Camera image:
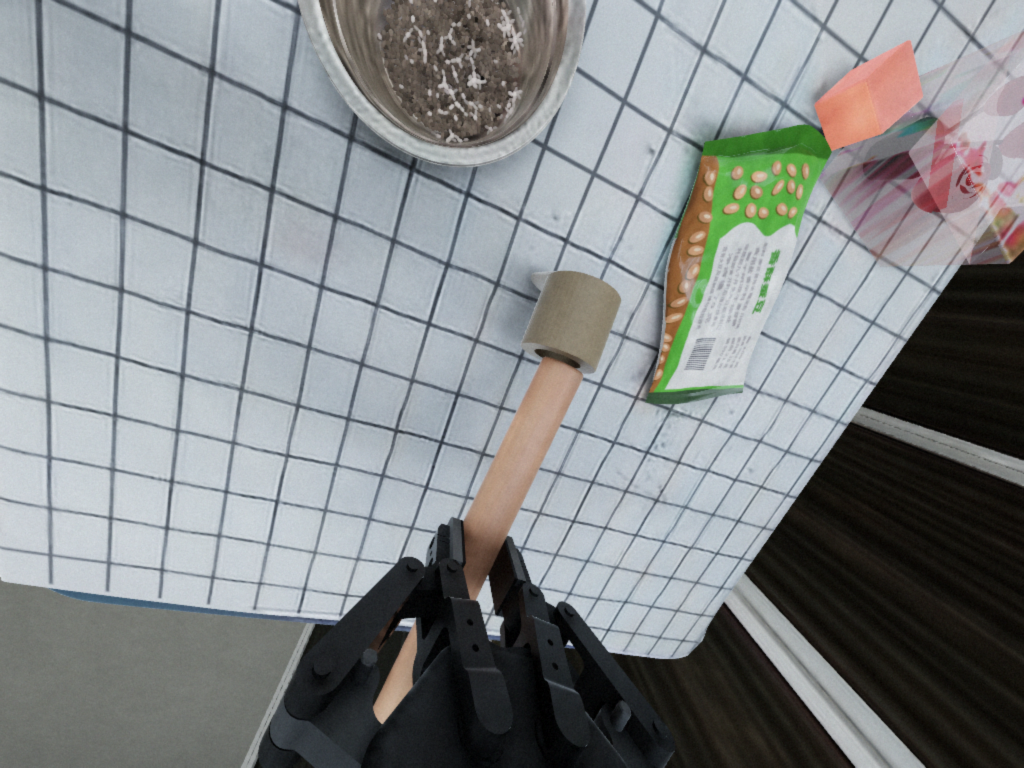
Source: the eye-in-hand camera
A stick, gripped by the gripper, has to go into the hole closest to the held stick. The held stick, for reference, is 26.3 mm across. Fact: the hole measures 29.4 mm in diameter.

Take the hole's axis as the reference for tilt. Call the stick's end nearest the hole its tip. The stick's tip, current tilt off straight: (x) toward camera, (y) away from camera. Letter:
x
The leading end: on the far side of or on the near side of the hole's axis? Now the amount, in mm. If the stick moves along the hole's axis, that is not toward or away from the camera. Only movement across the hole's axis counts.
Can't tell exactly from this view: somewhere between 9.0 mm to the near side and 3.0 mm to the far side. I'd look again from closer, or from another side.
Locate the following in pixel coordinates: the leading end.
(563, 365)
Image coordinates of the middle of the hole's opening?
(557, 359)
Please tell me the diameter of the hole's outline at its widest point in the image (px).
49 px
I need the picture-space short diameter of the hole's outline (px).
10 px
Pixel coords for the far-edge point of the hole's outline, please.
(555, 363)
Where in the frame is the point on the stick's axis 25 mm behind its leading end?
(545, 403)
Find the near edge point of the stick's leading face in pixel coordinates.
(565, 362)
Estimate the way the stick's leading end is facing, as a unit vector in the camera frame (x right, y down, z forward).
[0.44, -0.90, 0.01]
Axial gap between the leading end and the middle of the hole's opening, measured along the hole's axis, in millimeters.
3.3 mm
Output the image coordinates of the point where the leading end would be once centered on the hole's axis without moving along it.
(555, 363)
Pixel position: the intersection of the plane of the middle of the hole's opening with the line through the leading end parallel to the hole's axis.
(565, 360)
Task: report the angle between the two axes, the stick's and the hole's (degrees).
6 degrees
